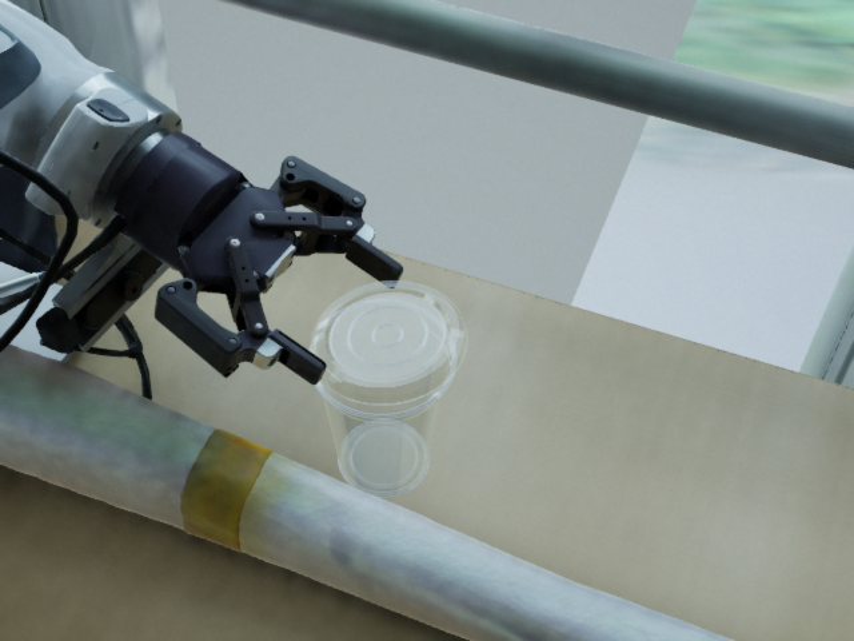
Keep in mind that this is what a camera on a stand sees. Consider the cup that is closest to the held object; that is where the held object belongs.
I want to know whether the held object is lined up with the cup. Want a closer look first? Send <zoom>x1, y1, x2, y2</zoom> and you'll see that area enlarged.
<zoom>230, 220, 510, 500</zoom>
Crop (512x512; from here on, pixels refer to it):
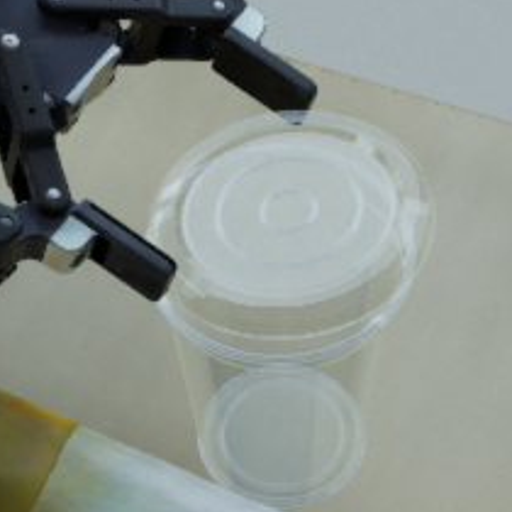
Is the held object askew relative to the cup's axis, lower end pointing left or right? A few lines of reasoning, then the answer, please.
Lower end at (291, 226)
10 mm back along its center line: (288, 206)
If it were straight, that would be at (291, 208)
The difference has a component of 3.2 px left
At about 3.01 px/mm, that's 3.2 / 3.01 = 1.1 mm
Its back end leans asin(1.1 / 10) = 6° that way, so its lower end points right
Final answer: Right
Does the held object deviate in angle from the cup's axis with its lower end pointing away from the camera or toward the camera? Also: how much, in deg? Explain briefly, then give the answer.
If it were straight, the held object would be seen about 38° from end-on
It's seen about 42° from end-on
Its back end leans 42 - 38 = 4° away from the camera, so its lower end points toward the camera
Final answer: 4° toward
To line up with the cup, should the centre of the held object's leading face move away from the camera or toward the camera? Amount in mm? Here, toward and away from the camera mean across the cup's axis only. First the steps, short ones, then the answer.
Lower end at (291, 226), cup at (279, 247)
Gap along the axis ≈ 13.7 mm
Pushed straight on, it lands at (291, 251)
Its miss has a component of 4.1 px toward the camera
Scale that way ≈ 2.33 px/mm
Offset = 4.1 / 2.33 = 1.8 mm
Final answer: 1.8 mm away
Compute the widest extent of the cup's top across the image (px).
271
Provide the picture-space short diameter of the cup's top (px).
215
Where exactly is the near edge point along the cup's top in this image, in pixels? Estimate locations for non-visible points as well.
(280, 361)
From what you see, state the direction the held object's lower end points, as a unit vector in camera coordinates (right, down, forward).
[0.09, 0.68, 0.73]
